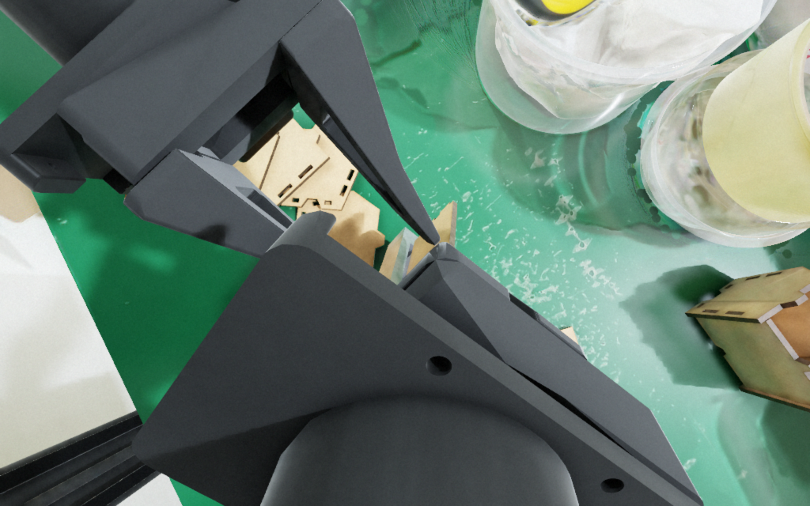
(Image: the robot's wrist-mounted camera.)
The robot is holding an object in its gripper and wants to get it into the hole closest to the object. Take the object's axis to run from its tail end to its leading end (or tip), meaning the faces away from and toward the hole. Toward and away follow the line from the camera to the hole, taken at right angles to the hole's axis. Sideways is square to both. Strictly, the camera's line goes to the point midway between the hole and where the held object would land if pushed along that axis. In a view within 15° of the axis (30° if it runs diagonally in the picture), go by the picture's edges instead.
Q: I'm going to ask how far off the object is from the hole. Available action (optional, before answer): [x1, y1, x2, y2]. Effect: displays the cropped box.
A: [320, 210, 490, 380]
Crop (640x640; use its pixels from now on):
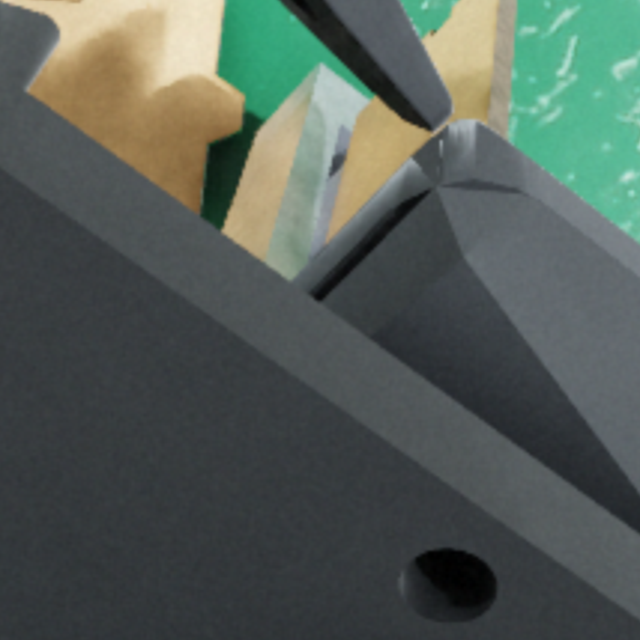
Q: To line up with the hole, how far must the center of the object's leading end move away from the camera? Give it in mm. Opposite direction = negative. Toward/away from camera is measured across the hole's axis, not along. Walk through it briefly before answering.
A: Leading end at x=340, y=222, hole at x=330, y=232
Gap along the axis ≈ 5.6 mm
Pushed straight in, it lands at x=313, y=250
Its miss has a component of 24.4 px toward the camera
Scale that way ≈ 3.51 px/mm
Offset = 24.4 / 3.51 = 7.0 mm
Answer: 7.0
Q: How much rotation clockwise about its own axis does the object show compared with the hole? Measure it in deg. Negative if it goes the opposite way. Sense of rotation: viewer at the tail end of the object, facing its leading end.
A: -1
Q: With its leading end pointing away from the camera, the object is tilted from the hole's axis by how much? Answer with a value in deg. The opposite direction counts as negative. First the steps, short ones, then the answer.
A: If it were straight, the object would be seen about 64° from end-on
It's seen about 60° from end-on
Its tail end leans 64 - 60 = 4° toward the camera, so its leading end points away from the camera
Answer: 4
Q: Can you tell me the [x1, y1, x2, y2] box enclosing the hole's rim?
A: [285, 123, 364, 375]
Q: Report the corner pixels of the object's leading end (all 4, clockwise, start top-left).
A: x=356, y=115, x=372, y=127, x=320, y=357, x=300, y=343
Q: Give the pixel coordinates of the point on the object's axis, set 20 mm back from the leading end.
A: x=442, y=120
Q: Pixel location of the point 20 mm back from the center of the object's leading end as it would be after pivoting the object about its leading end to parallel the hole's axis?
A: x=443, y=116
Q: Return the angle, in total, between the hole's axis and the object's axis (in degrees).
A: 3
